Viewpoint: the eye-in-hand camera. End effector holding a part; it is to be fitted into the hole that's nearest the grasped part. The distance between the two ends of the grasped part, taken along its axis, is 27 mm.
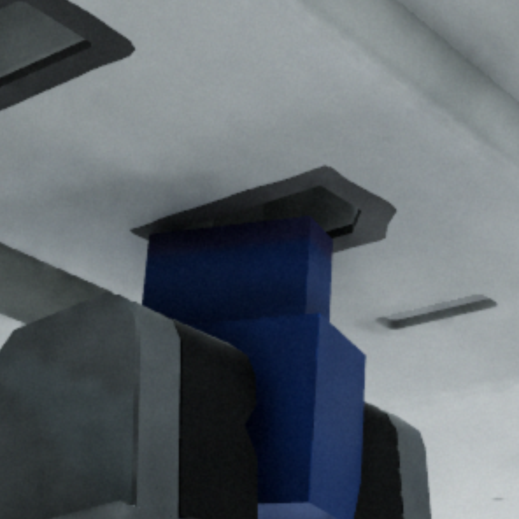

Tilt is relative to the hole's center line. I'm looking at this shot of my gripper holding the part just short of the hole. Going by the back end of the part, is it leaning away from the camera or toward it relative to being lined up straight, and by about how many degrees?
Away from the camera, 2°

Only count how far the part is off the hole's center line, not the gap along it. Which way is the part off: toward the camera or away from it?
Away from the camera, 2 mm.

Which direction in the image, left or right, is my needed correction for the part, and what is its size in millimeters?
Right, 3 mm

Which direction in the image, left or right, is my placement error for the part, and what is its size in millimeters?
Left, 3 mm
